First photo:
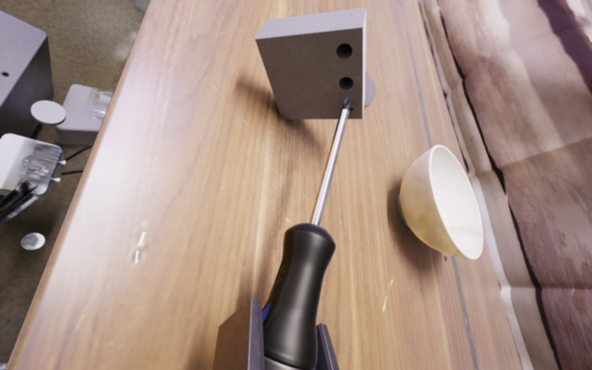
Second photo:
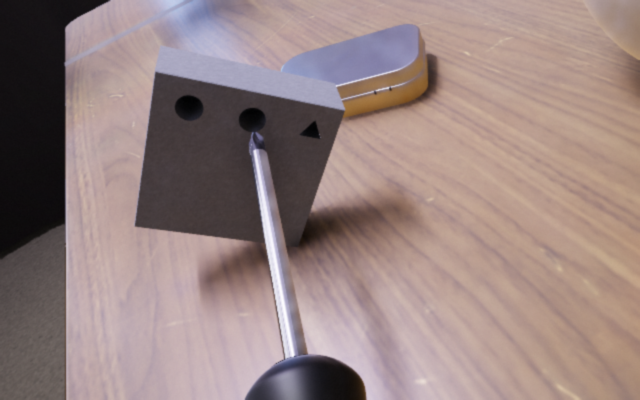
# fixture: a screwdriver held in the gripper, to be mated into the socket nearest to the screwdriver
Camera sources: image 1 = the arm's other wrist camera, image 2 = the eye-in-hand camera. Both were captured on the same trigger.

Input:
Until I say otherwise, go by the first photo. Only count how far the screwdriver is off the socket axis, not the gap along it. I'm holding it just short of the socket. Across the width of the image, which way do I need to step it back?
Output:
To the left.
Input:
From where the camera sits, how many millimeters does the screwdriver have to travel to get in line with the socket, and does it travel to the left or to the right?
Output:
4 mm, to the left
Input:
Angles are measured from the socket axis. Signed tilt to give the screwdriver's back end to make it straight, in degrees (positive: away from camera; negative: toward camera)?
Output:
-5°
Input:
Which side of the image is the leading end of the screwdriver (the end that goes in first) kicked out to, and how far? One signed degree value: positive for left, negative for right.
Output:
-4°
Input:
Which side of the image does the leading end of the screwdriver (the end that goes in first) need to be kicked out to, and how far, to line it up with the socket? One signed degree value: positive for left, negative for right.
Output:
4°
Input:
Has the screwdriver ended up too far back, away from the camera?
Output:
No
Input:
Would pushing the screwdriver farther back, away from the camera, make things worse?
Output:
No
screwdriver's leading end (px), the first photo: (348, 97)
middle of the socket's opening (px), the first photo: (346, 83)
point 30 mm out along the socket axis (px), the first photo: (341, 110)
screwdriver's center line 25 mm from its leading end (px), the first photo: (341, 124)
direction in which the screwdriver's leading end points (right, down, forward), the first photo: [0.28, -0.86, 0.43]
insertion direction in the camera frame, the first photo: [0.22, -0.83, 0.51]
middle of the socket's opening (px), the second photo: (252, 120)
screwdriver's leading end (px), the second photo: (254, 133)
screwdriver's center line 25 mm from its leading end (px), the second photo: (262, 175)
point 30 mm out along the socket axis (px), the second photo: (256, 159)
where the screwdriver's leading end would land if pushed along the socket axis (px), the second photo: (252, 110)
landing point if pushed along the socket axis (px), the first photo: (351, 82)
